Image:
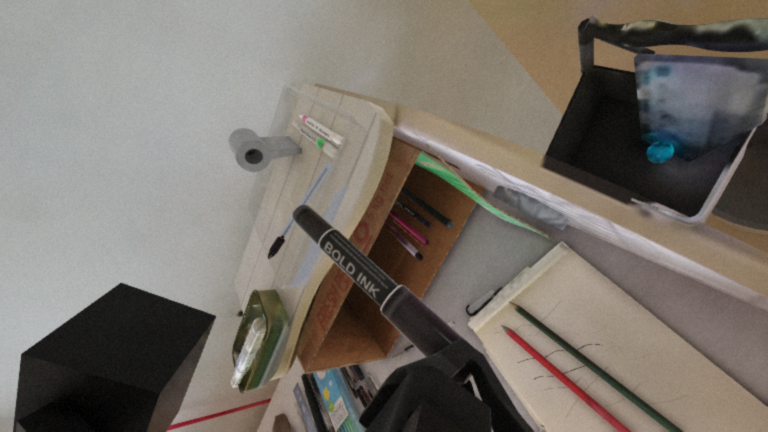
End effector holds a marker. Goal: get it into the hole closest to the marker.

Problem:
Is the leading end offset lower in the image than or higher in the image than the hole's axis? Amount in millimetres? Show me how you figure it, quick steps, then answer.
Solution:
Leading end at (299, 211), hole at (254, 156)
Gap along the axis ≈ 149.6 mm
Pushed straight in, it lands at (255, 149)
Its miss has a component of 7.4 px toward the top of the picture
Scale that way ≈ 0.91 px/mm
Offset = 7.4 / 0.91 = 8.1 mm
=> 8.1 mm higher

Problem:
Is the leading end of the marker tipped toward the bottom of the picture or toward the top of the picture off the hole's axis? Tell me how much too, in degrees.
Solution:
13° up

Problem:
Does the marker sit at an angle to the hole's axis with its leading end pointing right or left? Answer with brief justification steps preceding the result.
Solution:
Leading end at (299, 211)
50 mm back along its center line: (345, 253)
If it were straight, that would be at (326, 249)
The difference has a component of 20.3 px right
At about 1.6 px/mm, that's 20.3 / 1.6 = 12.7 mm
Its tail end leans asin(12.7 / 50) = 15° that way, so its leading end points left
=> left
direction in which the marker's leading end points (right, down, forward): [-0.72, -0.56, 0.42]
